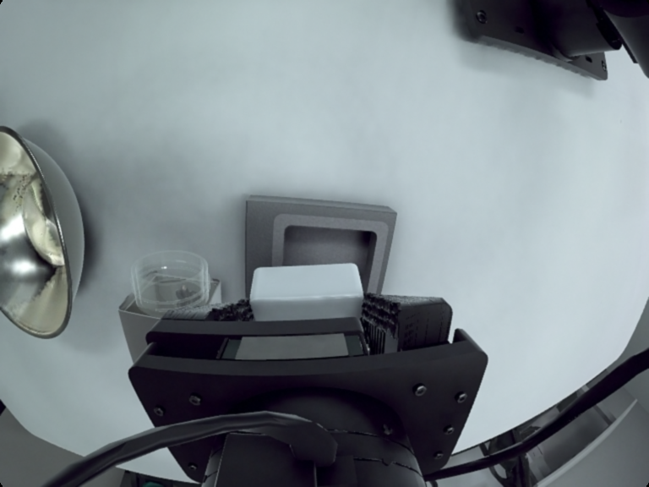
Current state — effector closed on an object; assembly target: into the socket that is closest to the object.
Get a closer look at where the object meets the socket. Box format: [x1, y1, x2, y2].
[200, 180, 470, 450]
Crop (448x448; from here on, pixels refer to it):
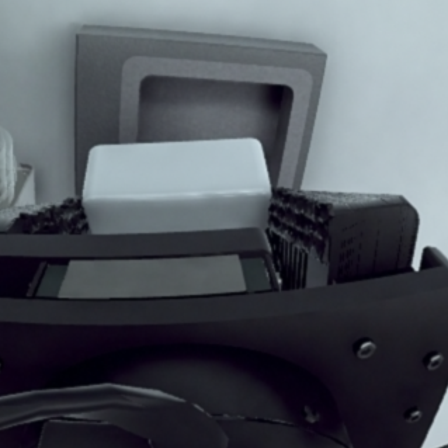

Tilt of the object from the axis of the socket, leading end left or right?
Right

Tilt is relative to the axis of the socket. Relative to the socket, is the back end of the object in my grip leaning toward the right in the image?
No

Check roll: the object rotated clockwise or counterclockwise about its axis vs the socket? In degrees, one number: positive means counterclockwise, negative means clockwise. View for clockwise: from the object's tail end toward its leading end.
8

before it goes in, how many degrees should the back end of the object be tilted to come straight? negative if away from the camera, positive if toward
+17°

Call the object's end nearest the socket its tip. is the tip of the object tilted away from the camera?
no

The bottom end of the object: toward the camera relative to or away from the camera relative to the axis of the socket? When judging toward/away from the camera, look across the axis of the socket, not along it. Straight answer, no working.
Away

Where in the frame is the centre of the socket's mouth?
[211, 151]

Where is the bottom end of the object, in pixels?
[178, 198]

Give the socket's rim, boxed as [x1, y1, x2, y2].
[132, 74, 295, 215]

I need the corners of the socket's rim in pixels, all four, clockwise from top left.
[140, 74], [295, 85], [271, 215], [132, 211]

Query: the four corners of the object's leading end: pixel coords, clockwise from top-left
[87, 145], [262, 136], [251, 239], [113, 245]

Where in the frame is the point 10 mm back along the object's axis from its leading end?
[179, 219]

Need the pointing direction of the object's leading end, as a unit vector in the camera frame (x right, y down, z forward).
[-0.07, -0.61, 0.79]

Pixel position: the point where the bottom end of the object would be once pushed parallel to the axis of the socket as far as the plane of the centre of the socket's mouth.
[176, 180]
